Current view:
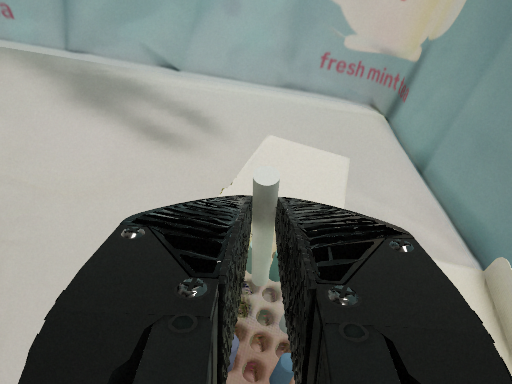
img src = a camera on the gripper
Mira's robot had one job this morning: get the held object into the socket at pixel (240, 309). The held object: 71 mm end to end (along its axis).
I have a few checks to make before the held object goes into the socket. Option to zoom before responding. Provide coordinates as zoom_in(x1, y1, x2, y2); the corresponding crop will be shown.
zoom_in(190, 210, 320, 340)
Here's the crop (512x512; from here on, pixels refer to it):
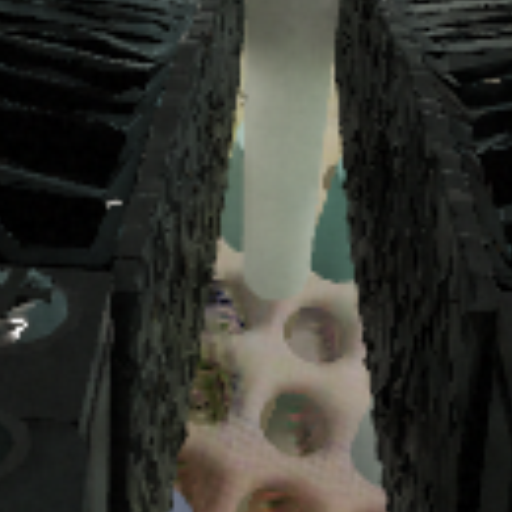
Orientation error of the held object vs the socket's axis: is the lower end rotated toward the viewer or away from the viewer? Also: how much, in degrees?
12° away
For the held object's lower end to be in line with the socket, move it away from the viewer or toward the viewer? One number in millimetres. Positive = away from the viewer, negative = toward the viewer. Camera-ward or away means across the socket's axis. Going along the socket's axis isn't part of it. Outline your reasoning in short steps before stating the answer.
Lower end at [275, 271], socket at [199, 392]
Gap along the axis ≈ 22.0 mm
Pushed straight in, it lands at [241, 374]
Its miss has a component of 30.3 px away from the viewer
Scale that way ≈ 6.92 px/mm
Offset = 30.3 / 6.92 = 4.4 mm
=> -4.4
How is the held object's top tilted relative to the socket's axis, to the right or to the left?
Left
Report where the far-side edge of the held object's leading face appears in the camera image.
[283, 241]
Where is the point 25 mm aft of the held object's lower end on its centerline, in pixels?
[282, 161]
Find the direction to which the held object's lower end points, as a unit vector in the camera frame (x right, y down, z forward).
[-0.02, 0.65, 0.76]
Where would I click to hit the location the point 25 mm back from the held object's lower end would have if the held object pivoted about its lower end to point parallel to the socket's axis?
[321, 130]
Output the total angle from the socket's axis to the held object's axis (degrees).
14
